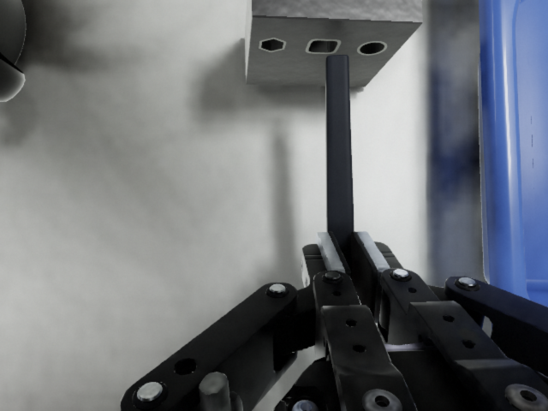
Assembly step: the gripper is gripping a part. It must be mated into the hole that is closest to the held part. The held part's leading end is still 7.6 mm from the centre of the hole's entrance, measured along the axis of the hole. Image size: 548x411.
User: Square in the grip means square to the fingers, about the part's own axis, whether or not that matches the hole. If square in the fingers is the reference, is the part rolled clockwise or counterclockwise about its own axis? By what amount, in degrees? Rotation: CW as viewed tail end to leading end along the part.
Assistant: Counterclockwise, 4°

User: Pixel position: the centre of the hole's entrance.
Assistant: (322, 46)

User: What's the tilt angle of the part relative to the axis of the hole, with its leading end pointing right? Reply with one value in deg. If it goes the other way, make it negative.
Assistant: 1

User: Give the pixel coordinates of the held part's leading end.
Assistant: (336, 58)

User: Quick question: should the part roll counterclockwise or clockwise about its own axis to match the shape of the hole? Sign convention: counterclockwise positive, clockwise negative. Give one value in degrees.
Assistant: -9

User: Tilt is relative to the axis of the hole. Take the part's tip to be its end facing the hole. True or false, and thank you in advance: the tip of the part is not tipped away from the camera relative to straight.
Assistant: True

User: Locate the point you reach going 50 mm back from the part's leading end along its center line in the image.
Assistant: (339, 173)

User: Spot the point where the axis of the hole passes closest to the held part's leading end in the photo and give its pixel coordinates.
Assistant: (323, 63)

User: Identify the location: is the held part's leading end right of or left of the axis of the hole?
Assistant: Right

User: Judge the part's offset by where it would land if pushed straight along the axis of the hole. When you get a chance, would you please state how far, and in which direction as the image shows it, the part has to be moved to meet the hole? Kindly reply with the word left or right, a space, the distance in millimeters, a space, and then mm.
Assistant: left 5.9 mm

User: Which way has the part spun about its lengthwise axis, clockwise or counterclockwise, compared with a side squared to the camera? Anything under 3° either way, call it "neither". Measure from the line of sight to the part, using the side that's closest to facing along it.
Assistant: Clockwise

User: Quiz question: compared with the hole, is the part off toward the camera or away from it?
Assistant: Toward it

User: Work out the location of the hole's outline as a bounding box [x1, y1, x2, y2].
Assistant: [307, 40, 339, 52]

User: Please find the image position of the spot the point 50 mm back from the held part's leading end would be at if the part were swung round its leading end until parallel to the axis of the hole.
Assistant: (340, 172)

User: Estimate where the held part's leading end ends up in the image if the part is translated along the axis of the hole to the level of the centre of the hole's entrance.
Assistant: (336, 41)
